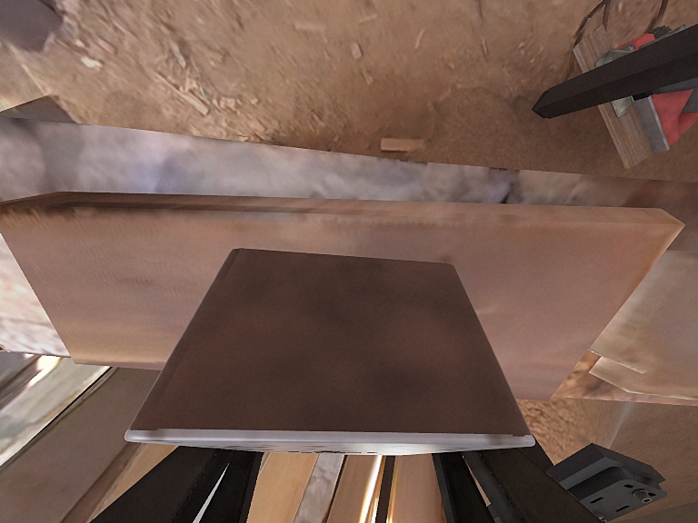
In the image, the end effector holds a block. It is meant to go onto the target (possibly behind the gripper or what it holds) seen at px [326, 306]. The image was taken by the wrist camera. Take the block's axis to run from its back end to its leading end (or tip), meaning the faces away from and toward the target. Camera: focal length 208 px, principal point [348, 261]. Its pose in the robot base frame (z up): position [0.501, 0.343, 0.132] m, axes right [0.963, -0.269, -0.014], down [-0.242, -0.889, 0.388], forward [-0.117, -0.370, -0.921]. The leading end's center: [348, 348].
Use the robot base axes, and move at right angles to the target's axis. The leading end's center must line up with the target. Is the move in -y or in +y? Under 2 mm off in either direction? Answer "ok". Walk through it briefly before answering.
Move right ≈ -14.2 mm, along [0.93, -0.38, 0.00]
Move away from the camera ≈ 2.6 mm, along [-0.38, -0.93, 0.00]
y: -14.2 × -0.38 + 2.6 × -0.93 = 3.0 mm
Final answer: +y

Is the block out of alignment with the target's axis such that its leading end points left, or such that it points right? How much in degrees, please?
left, 3°

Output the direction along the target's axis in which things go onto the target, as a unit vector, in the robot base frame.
[0.00, 0.00, -1.00]

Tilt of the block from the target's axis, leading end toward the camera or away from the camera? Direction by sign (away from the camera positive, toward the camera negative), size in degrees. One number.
-24

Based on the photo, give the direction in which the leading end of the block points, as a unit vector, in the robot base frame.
[0.10, 0.39, -0.92]

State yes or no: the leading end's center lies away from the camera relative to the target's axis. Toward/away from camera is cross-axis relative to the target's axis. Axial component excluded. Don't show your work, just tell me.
no

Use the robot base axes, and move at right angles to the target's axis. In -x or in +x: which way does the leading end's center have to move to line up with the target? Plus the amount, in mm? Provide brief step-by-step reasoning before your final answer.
Move right ≈ -14.2 mm, along [0.93, -0.38, 0.00]
Move away from the camera ≈ 2.6 mm, along [-0.38, -0.93, 0.00]
x: -14.2 × 0.93 + 2.6 × -0.38 = -14.2 mm
Final answer: -x, 14.2 mm

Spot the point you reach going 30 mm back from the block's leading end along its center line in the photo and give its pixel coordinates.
[347, 430]

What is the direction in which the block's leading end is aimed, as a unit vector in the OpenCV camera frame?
[0.01, -0.73, 0.69]

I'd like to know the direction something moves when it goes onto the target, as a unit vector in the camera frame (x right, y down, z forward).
[0.01, -0.39, 0.92]

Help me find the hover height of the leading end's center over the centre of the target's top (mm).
34.7 mm

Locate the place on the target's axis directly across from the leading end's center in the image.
[317, 350]

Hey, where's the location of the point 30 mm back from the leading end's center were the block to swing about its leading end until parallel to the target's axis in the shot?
[346, 417]

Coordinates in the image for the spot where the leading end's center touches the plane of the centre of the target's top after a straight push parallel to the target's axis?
[349, 305]
